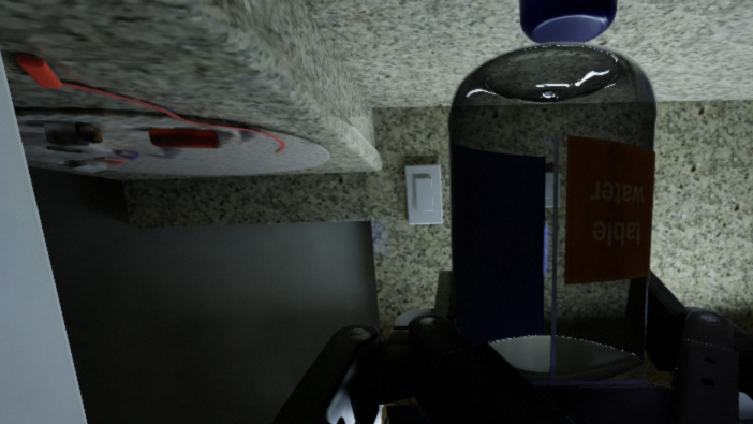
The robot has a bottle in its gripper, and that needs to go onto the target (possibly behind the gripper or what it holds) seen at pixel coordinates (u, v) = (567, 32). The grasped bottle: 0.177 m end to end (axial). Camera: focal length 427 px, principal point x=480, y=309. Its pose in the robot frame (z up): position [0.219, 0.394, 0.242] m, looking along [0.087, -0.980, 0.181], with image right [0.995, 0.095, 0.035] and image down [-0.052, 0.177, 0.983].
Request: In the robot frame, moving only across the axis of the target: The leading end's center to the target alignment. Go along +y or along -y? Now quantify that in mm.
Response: +y, 3.3 mm
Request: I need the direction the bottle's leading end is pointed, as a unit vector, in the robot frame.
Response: [0.03, -0.01, -1.00]
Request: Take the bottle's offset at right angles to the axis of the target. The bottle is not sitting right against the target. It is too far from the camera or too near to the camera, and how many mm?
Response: Too far from the camera, by 1.8 mm.
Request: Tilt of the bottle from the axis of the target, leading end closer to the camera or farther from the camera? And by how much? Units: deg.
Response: farther, 1 deg
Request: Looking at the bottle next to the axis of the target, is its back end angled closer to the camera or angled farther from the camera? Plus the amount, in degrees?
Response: closer, 1 deg
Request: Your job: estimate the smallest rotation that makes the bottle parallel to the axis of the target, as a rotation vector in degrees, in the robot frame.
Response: [1, 2, 0]
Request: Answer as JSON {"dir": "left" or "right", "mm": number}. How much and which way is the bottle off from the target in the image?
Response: {"dir": "left", "mm": 5.7}
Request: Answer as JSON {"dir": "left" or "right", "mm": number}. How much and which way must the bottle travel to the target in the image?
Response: {"dir": "right", "mm": 5.7}
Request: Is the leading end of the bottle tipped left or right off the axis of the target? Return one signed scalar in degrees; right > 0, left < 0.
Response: 1
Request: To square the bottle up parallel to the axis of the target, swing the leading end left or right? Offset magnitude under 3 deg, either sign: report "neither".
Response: neither
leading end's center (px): x=549, y=75
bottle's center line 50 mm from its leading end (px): x=547, y=226
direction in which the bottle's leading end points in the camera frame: [-0.01, -0.99, -0.17]
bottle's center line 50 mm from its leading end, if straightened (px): x=550, y=226
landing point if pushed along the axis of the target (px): x=549, y=37
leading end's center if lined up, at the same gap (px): x=567, y=71
